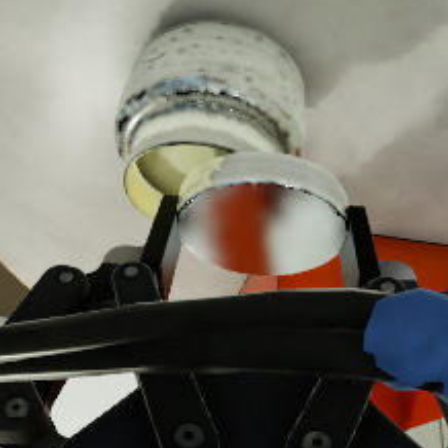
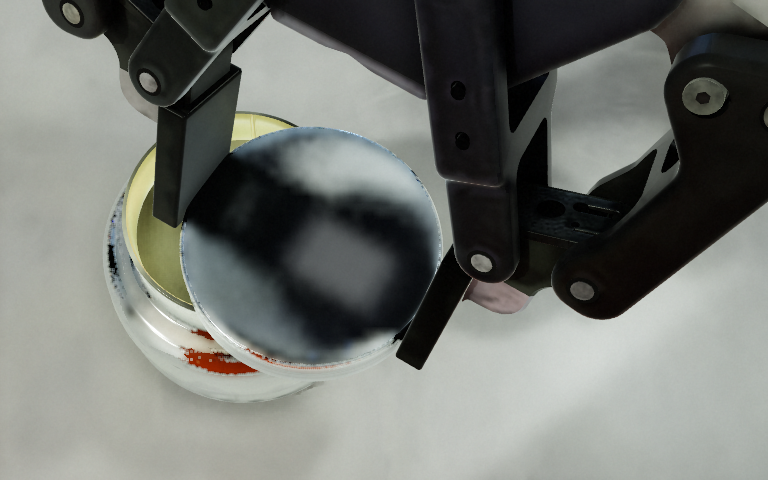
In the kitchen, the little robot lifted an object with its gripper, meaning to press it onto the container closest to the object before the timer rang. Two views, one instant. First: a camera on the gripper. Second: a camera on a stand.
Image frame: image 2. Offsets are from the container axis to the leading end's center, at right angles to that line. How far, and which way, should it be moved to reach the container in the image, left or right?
18 mm left

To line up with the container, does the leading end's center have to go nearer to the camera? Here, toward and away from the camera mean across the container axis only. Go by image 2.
no

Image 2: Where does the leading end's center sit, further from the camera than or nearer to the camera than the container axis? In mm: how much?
nearer, 16 mm
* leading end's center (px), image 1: (263, 207)
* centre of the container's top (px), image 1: (199, 196)
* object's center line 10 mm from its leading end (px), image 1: (261, 229)
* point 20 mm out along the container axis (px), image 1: (192, 242)
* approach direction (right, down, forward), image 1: [0.02, -0.70, 0.72]
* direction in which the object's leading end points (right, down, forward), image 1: [0.03, -0.69, 0.72]
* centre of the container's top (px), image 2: (238, 208)
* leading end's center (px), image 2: (312, 258)
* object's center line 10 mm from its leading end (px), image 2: (313, 243)
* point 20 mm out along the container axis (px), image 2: (232, 173)
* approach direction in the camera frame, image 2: [-0.10, 0.37, 0.92]
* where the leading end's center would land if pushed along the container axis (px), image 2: (312, 260)
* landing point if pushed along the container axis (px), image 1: (263, 204)

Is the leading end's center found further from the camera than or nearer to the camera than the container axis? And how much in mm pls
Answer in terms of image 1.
further, 1 mm

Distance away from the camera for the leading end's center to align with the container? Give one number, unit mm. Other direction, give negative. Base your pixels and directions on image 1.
-1
